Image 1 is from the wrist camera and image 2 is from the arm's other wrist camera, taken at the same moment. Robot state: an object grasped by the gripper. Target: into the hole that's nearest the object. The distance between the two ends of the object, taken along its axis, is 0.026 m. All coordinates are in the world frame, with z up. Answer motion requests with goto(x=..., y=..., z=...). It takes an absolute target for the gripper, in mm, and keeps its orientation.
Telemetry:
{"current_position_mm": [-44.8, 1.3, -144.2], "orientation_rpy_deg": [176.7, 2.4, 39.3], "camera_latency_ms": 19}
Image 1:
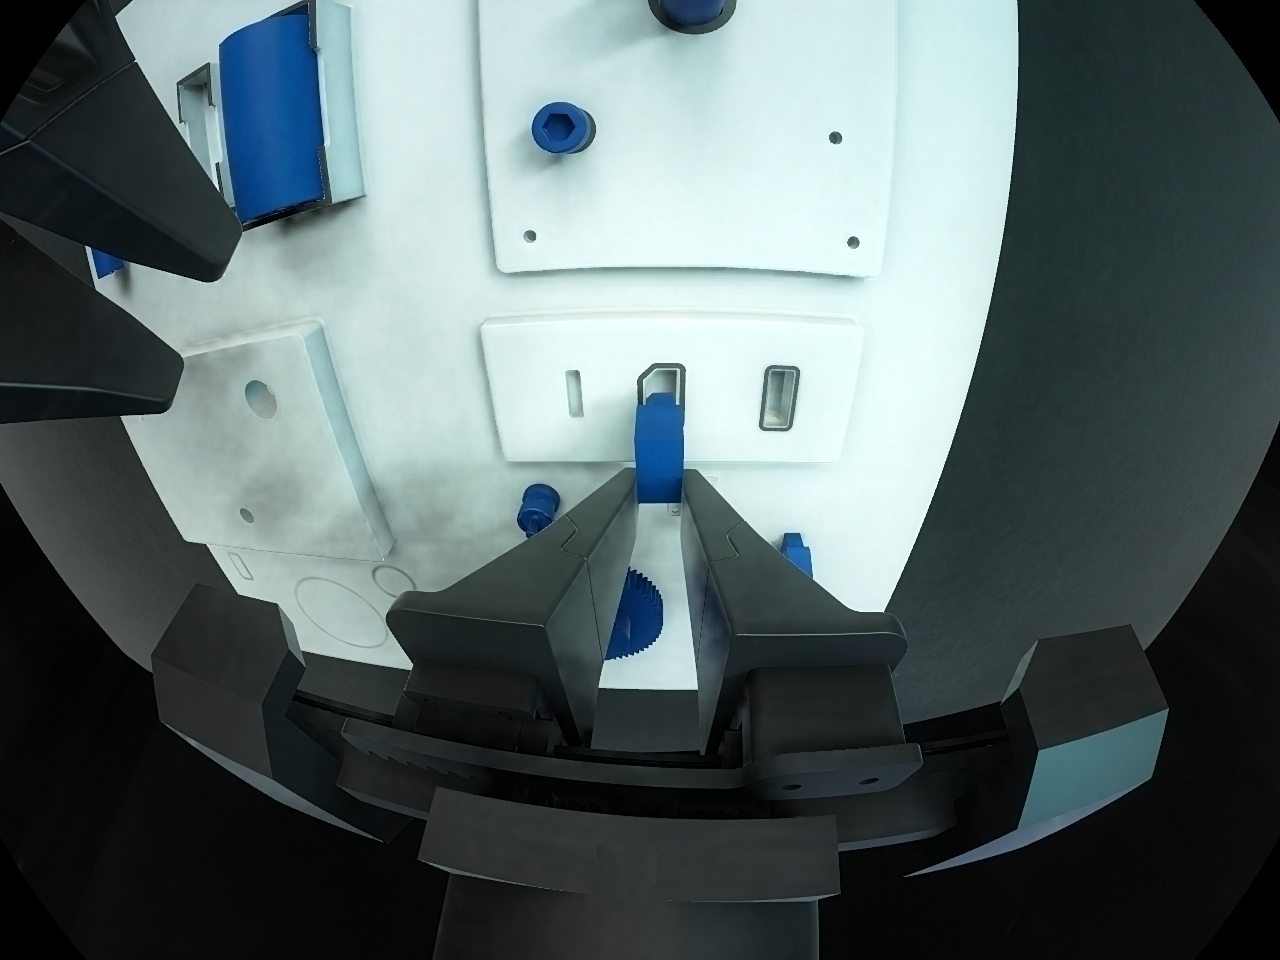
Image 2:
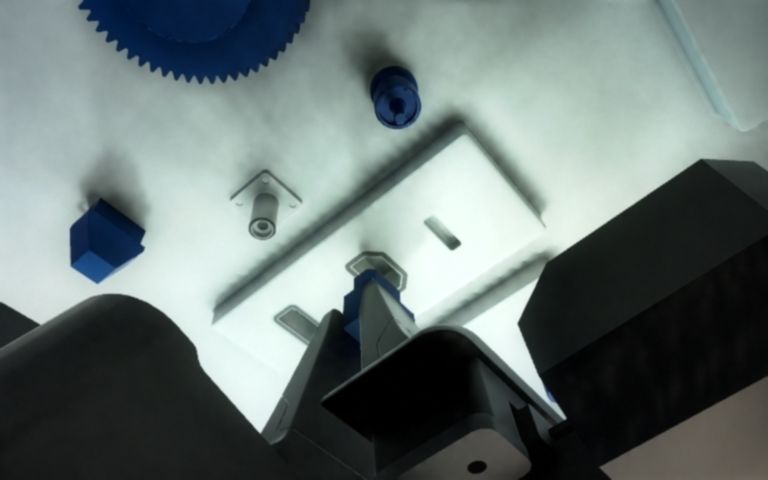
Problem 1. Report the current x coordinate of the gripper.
-44.8 mm

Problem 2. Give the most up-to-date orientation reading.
[176.7, 2.4, 39.3]

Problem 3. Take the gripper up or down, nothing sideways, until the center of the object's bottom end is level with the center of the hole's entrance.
goto(x=-44.8, y=1.3, z=-153.0)

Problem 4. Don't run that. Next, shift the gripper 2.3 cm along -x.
goto(x=-67.8, y=1.3, z=-144.2)
